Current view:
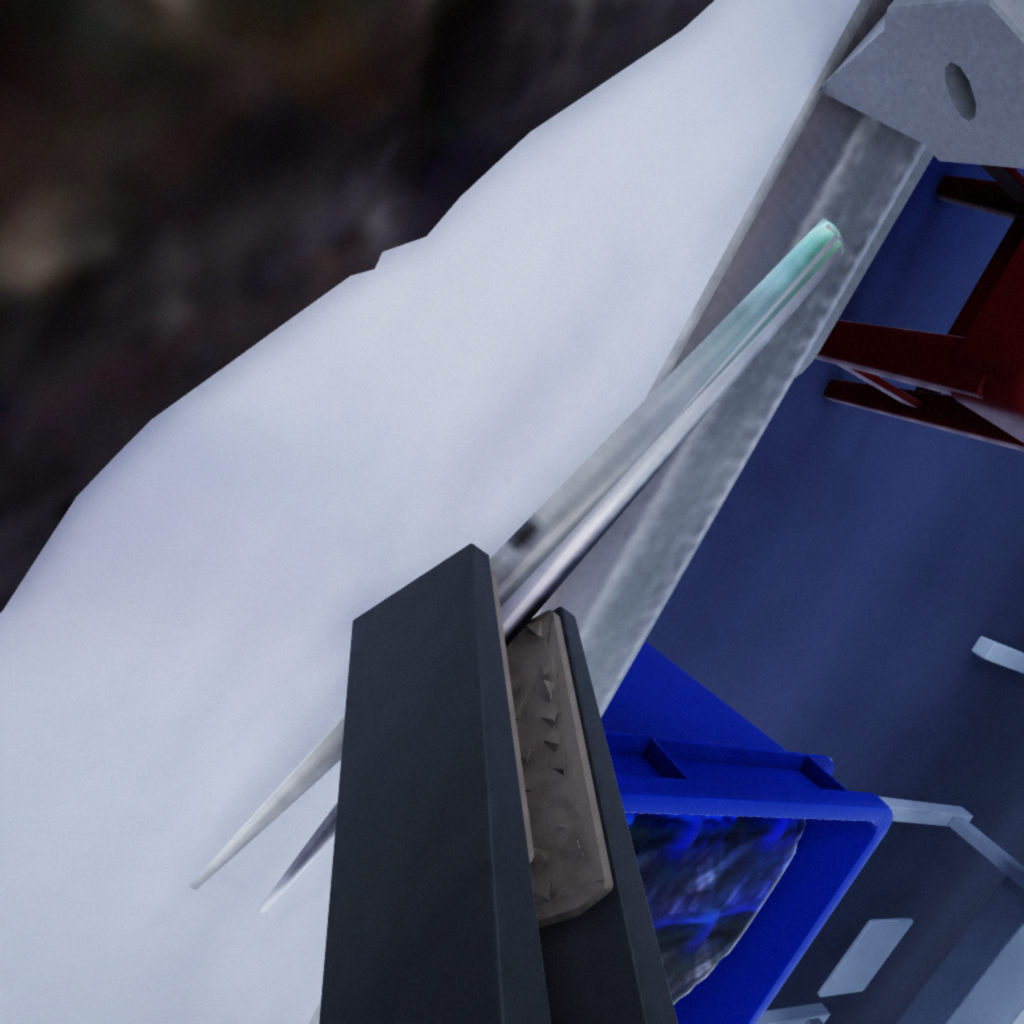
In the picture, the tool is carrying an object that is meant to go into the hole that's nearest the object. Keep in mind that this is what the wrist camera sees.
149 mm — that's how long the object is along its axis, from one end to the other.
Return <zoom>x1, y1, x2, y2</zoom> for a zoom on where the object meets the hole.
<zoom>504, 0, 1024, 520</zoom>
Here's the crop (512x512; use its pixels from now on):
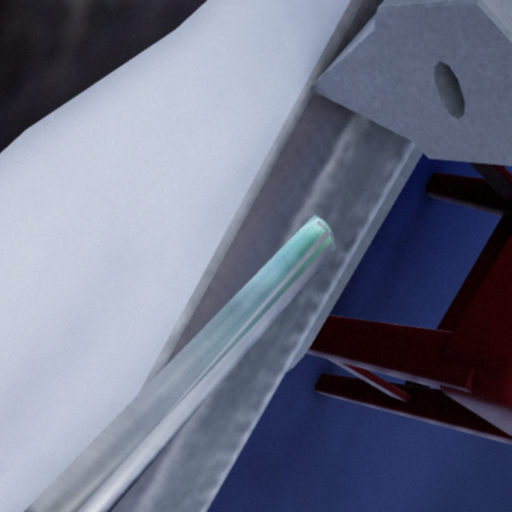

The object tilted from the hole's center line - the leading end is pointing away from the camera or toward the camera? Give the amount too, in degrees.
Toward, 4.4°

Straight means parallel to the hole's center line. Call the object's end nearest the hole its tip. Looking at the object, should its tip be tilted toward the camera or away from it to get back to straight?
away

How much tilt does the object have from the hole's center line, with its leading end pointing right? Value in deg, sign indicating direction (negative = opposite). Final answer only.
1.0

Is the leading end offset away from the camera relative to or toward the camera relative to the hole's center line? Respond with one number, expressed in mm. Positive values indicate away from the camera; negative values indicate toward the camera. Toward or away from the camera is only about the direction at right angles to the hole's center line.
-4.8

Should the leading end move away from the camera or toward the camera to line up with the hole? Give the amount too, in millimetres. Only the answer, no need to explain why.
Away, 4.8 mm
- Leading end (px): (328, 228)
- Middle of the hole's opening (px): (449, 90)
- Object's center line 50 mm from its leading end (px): (107, 470)
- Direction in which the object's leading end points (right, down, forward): [0.66, -0.74, -0.11]
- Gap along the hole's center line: 31.0 mm
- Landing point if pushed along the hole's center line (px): (464, 73)
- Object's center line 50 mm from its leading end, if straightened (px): (112, 473)
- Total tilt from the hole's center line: 4.5°
